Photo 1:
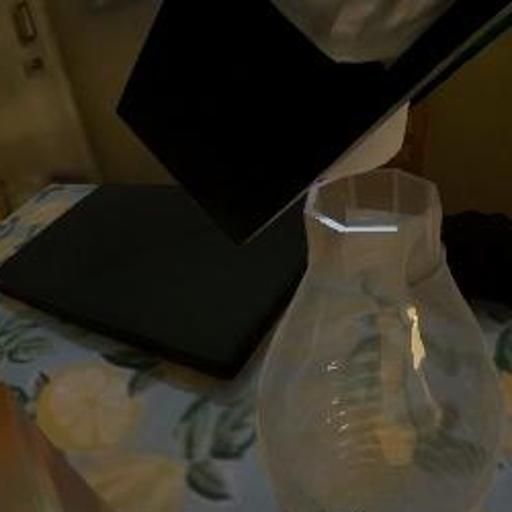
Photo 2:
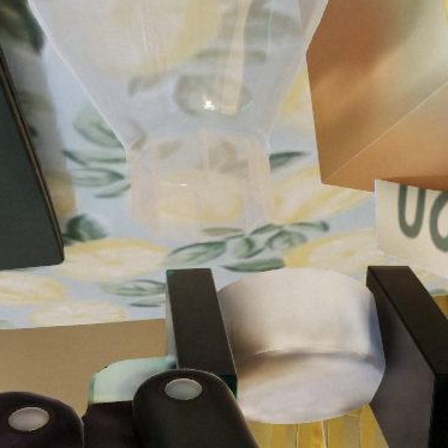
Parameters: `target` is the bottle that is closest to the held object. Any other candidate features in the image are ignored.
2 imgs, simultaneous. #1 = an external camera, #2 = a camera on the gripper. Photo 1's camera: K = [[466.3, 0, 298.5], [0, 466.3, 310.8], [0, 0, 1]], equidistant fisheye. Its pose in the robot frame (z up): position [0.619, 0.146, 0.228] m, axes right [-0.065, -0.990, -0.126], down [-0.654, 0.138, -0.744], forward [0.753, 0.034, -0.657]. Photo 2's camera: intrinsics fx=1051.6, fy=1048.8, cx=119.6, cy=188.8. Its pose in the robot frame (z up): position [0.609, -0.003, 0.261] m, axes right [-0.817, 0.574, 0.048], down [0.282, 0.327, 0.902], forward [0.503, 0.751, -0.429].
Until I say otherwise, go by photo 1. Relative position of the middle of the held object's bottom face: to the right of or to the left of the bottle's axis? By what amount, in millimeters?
left, 10.6 mm

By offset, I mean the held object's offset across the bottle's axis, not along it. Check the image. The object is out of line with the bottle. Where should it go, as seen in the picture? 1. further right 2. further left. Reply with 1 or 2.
1

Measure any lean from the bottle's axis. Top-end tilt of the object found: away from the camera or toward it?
The top end is tilted 3° toward the camera.

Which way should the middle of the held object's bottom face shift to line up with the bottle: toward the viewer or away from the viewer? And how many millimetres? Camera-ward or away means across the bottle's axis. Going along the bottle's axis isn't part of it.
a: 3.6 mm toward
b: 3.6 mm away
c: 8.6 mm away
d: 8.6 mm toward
c

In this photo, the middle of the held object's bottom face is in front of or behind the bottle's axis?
in front

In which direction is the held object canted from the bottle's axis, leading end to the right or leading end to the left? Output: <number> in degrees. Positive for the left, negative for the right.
10

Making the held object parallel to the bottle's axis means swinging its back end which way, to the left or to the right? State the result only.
left
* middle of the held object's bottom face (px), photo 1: [293, 133]
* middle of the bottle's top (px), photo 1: [373, 196]
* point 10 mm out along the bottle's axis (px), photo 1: [370, 139]
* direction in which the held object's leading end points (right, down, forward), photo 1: [-0.04, 0.70, 0.71]
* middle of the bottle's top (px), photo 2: [203, 215]
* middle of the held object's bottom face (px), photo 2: [287, 309]
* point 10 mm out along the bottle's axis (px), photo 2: [208, 272]
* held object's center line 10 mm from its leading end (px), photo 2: [294, 366]
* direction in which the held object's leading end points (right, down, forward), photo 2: [-0.01, -0.81, 0.58]
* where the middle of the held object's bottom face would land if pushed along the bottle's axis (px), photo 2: [277, 224]
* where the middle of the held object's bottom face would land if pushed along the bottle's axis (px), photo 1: [307, 228]

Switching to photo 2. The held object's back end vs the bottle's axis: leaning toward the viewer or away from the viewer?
toward

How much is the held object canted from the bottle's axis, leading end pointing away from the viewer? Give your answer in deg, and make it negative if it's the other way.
10
